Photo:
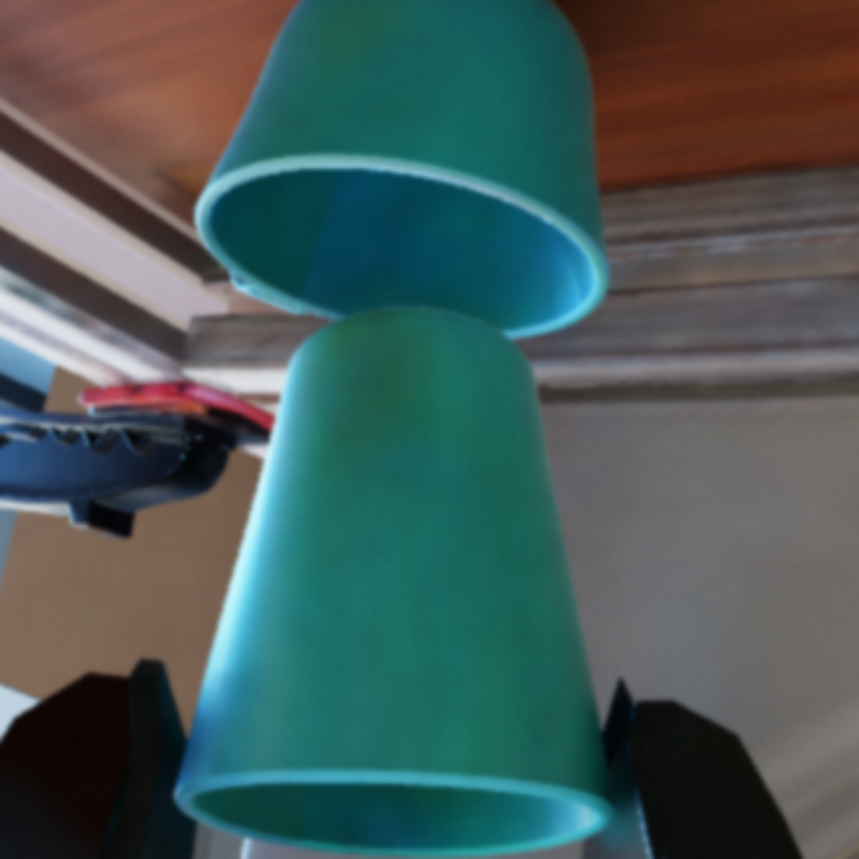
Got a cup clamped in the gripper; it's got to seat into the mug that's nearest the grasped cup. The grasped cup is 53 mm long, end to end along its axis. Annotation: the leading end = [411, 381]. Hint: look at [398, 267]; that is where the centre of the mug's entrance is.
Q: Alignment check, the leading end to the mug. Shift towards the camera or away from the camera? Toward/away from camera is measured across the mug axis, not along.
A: away
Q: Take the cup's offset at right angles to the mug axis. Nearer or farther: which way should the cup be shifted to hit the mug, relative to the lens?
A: Farther
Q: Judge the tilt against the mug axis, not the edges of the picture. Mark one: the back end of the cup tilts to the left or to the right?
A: right
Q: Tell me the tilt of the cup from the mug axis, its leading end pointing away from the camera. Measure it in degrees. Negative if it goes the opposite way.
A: 19.7
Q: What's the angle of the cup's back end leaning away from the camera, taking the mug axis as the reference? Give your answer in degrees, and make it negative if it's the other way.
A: -19.7
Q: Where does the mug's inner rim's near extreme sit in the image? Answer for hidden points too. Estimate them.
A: [411, 176]
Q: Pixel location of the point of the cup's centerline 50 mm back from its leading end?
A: [394, 795]
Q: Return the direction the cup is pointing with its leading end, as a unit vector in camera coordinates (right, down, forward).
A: [0.04, -0.74, 0.67]
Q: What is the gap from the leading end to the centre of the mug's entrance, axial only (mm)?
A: 19 mm
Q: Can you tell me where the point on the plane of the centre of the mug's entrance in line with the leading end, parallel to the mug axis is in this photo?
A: [435, 238]
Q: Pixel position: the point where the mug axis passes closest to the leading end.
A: [374, 400]
